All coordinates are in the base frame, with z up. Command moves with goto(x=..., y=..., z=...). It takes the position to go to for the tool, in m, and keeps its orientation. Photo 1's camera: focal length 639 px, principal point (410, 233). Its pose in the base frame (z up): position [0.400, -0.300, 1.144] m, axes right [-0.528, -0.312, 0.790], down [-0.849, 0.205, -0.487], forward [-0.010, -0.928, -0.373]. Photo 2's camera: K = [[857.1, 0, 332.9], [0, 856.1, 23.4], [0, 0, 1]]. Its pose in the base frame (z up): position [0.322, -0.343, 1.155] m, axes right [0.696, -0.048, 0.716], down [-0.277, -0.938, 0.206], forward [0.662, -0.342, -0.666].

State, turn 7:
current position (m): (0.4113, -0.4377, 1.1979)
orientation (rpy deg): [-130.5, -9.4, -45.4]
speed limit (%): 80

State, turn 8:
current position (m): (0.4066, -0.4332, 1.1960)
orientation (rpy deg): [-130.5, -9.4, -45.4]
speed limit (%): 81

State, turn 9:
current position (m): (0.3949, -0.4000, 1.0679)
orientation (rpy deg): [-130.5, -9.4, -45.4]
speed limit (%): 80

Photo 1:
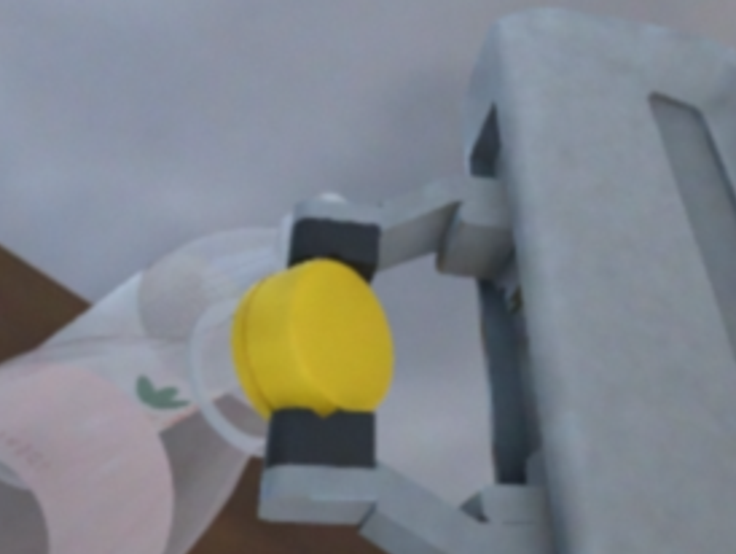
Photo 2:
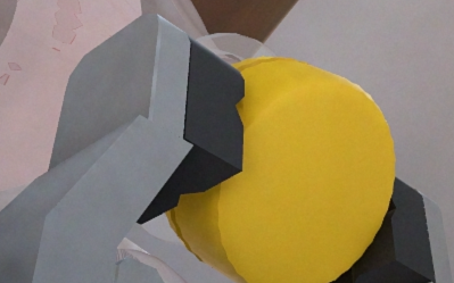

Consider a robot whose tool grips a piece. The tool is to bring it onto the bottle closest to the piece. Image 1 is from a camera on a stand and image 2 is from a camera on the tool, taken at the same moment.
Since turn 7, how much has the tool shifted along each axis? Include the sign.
(-0.0164, 0.0377, -0.1300)
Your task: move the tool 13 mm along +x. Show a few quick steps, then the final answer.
Now at (0.3949, -0.4000, 1.0679)
Move by (0.0130, 0.0000, 0.0000)
x: 0.3949 + 0.0130 = 0.4079
y: -0.4000 + 0.0000 = -0.4000
z: 1.0679 + 0.0000 = 1.0679
Answer: goto(x=0.4079, y=-0.4000, z=1.0679)
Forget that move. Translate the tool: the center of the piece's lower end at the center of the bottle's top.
goto(x=0.3949, y=-0.4000, z=1.0591)
